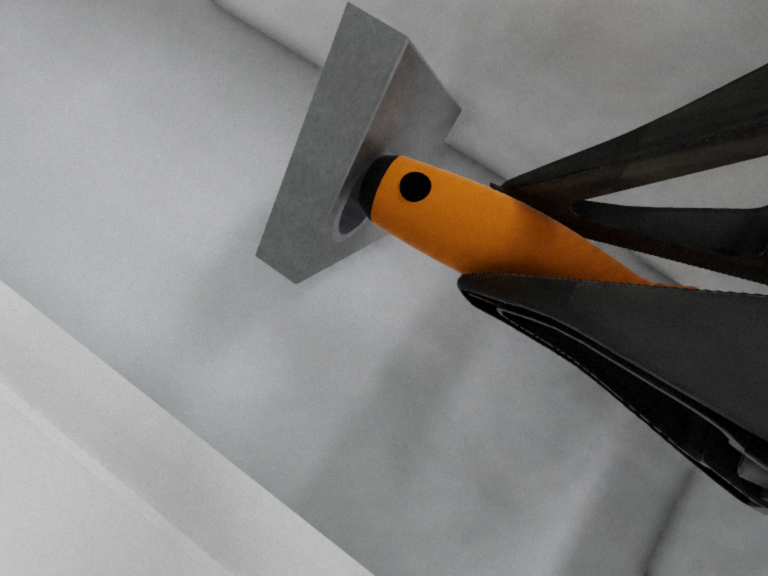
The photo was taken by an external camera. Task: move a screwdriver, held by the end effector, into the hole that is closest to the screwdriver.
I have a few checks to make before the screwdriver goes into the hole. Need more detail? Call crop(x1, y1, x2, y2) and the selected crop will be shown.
crop(260, 0, 680, 420)
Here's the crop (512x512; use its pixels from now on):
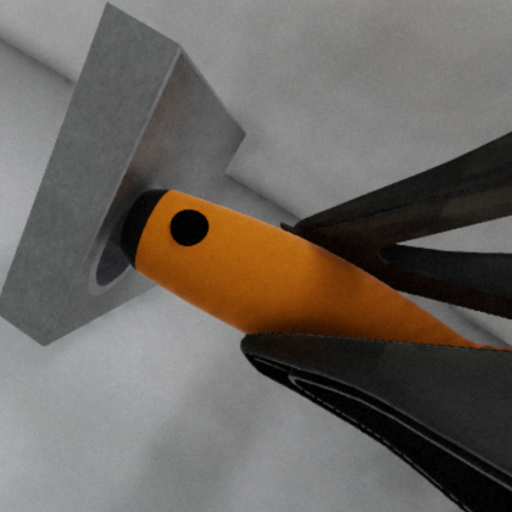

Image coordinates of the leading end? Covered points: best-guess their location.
[135, 222]

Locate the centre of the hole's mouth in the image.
[126, 242]

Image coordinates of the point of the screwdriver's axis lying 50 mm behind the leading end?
[314, 307]

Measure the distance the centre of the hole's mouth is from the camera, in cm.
11.8 cm

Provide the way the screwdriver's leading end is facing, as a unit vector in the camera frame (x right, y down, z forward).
[-0.87, -0.46, 0.16]

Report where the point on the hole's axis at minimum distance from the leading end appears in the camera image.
[131, 245]

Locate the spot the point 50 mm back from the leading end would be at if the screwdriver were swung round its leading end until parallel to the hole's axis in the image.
[299, 329]

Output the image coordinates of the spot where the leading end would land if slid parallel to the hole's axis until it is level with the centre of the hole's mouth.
[130, 219]

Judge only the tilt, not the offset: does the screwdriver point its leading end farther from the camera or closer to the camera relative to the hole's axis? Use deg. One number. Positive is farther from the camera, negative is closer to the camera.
2

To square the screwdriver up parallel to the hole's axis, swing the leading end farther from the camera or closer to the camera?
Closer

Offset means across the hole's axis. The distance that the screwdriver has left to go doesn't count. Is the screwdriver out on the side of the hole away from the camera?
No

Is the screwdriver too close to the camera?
Yes.

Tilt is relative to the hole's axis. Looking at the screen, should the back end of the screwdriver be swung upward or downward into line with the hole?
downward

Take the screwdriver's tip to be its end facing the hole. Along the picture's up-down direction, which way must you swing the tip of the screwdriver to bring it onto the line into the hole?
Upward

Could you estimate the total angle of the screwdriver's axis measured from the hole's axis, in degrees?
8°
